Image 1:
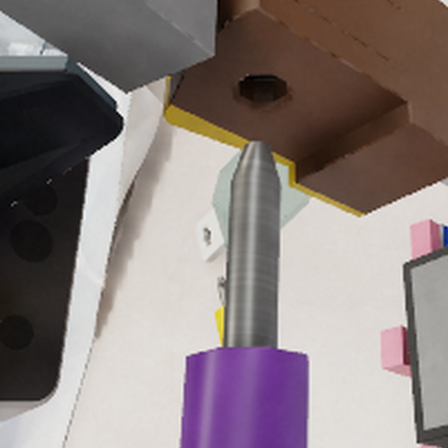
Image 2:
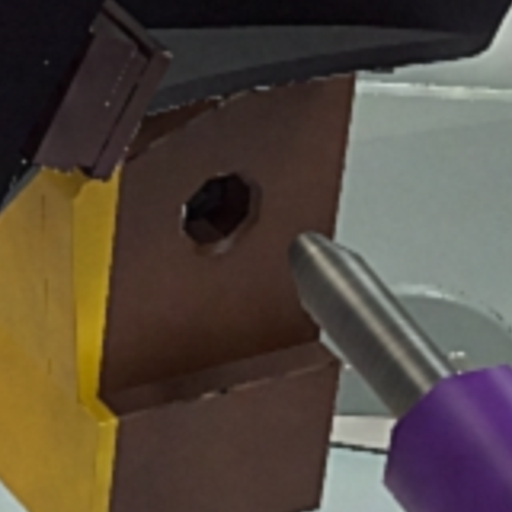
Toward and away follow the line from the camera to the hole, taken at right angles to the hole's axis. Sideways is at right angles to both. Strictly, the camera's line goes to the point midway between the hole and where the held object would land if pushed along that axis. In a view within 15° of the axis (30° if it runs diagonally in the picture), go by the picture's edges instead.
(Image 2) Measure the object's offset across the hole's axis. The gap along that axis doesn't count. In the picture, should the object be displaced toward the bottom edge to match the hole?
Yes
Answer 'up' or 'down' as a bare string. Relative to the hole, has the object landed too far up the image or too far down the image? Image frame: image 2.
up
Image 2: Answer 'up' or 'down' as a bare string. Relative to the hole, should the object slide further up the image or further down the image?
down
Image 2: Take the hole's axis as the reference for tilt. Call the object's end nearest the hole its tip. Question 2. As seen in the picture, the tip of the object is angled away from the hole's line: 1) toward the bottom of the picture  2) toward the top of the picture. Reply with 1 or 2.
2
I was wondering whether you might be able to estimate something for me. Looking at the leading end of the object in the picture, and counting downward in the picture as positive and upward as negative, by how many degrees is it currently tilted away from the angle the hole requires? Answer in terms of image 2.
-6°
